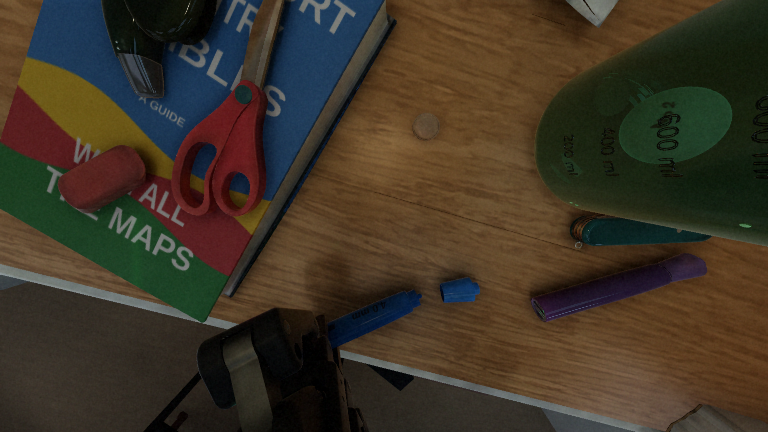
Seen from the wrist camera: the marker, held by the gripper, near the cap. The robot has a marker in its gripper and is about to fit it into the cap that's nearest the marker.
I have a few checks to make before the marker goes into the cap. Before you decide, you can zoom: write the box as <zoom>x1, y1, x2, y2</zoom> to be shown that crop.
<zoom>370, 220, 490, 340</zoom>
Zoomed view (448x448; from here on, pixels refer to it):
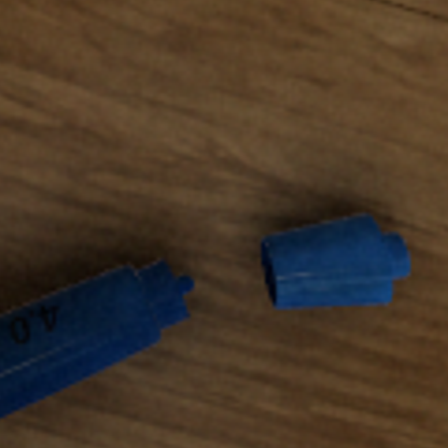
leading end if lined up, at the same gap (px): (193, 282)
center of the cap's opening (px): (268, 272)
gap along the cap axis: 15.4 mm

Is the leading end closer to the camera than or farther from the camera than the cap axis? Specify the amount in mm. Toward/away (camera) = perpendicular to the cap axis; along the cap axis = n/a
Can't tell exactly from this view: probably between 17.0 mm closer and 3.0 mm farther. A closer look or another angle would help.
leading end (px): (193, 279)
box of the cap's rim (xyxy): [260, 239, 276, 305]
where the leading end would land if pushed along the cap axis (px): (269, 269)
